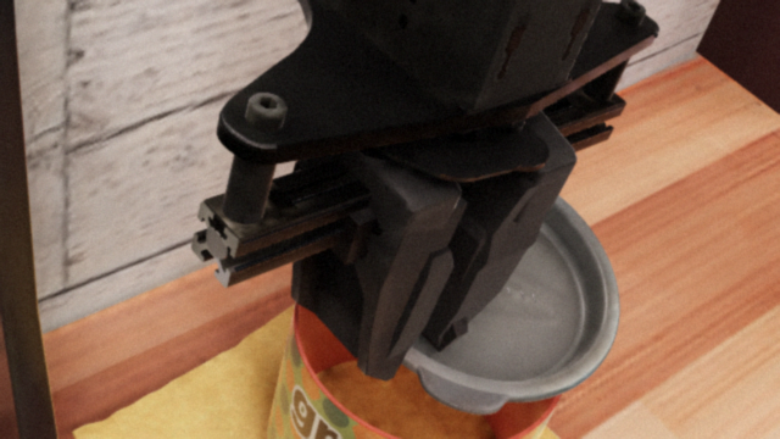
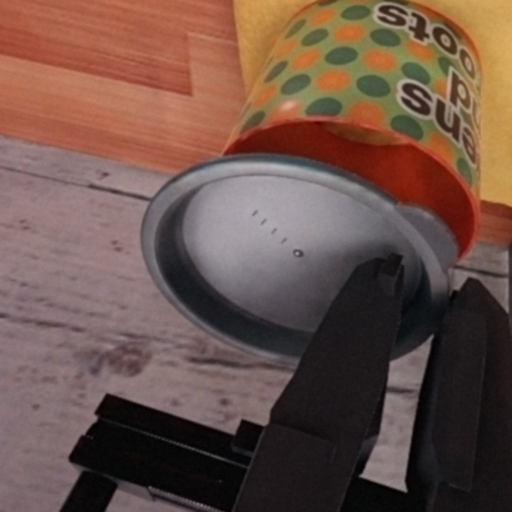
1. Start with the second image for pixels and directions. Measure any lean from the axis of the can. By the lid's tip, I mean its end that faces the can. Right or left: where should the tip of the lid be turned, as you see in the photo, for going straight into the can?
left

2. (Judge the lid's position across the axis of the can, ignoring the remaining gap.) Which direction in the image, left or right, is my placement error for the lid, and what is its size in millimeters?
Left, 7.2 mm

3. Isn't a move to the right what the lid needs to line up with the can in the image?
Yes

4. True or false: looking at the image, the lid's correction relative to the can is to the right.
True

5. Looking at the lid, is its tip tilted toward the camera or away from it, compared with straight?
away

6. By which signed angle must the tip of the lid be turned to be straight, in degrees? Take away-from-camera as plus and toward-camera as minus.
-8°
